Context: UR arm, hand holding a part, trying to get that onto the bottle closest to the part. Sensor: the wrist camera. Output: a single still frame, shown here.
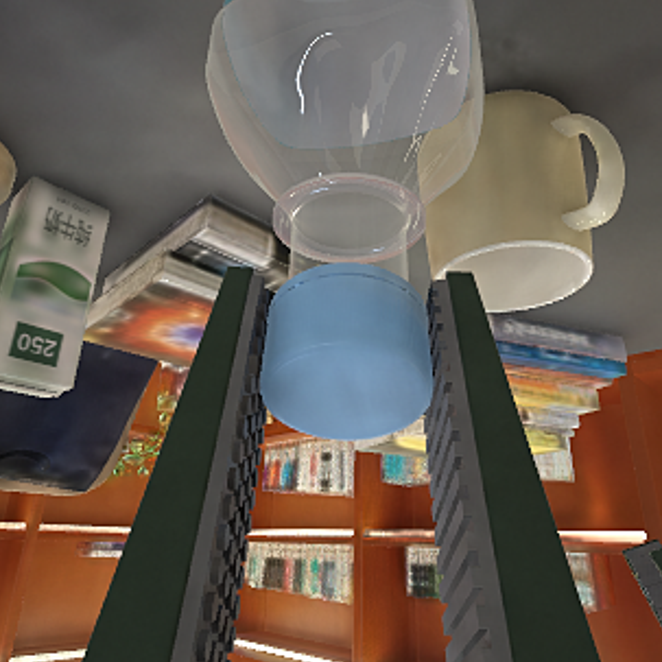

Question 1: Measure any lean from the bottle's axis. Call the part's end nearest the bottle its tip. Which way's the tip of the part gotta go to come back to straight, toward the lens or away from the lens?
Toward
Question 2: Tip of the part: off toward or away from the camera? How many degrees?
Away, 19°
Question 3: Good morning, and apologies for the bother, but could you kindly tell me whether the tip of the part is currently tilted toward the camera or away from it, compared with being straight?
Away
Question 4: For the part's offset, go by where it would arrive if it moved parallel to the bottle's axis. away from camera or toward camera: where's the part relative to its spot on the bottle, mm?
toward camera, 2 mm
